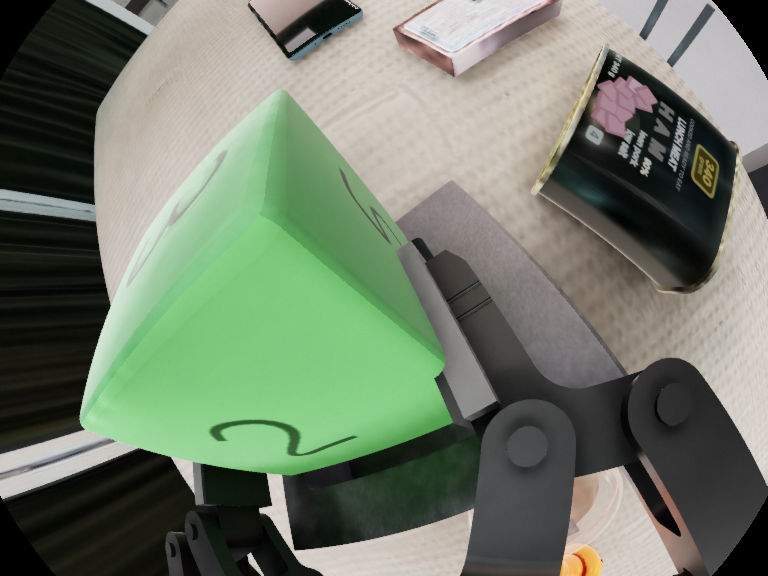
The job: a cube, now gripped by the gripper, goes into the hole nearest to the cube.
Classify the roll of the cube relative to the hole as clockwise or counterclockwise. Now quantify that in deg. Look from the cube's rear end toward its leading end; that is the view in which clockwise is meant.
Clockwise, 1°
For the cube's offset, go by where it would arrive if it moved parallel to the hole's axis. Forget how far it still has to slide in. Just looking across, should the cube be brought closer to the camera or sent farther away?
closer
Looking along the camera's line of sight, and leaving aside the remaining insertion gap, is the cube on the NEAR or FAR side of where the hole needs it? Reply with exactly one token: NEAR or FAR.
FAR
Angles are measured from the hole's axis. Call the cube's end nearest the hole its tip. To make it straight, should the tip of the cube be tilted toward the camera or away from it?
The tip should be tilted 5° toward the camera.
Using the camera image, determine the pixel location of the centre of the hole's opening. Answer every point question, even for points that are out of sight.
[365, 359]
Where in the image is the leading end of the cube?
[348, 350]
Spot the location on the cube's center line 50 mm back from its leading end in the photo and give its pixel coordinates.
[223, 275]
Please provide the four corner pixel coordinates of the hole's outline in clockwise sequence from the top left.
[288, 329], [416, 230], [522, 407], [308, 500]
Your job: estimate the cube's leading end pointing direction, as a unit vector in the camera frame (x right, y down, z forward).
[0.51, 0.48, 0.71]
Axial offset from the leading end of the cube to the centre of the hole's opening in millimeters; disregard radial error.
5 mm
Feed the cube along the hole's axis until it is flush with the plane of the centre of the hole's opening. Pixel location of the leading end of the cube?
[357, 355]
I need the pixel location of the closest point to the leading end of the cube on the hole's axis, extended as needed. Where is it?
[356, 354]
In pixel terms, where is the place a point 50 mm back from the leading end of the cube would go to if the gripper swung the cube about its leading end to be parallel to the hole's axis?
[218, 274]
